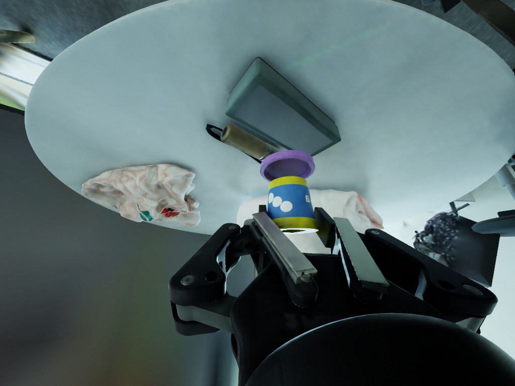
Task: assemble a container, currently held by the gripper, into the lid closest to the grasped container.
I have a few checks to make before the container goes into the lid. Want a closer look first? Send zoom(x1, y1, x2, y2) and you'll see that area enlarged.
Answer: zoom(220, 130, 340, 250)
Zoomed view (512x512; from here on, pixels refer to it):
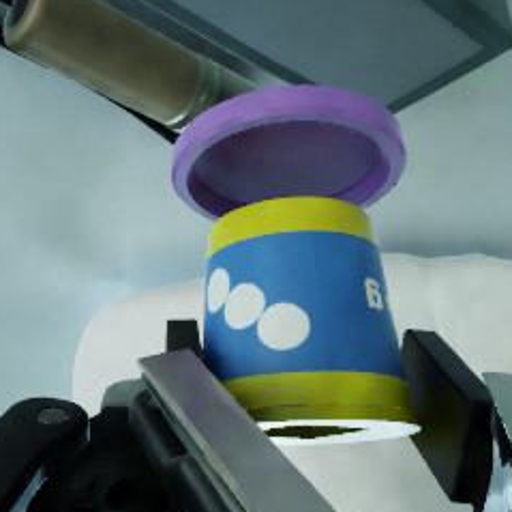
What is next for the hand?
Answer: Tilt the container's tail end 5.2 deg closer to the camera, pivoting on its leading end. Move the container 12.7 mm closer to the camera. Then guide it straight in.
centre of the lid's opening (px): (285, 179)
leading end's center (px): (288, 229)
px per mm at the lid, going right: 4.6
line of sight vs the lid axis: 59.2 deg
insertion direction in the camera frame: [0.02, -0.91, 0.41]
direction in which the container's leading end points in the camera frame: [-0.01, -0.94, 0.33]
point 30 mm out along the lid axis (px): (293, 305)
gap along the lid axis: 6.0 mm
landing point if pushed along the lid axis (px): (287, 206)
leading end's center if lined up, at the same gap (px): (287, 203)
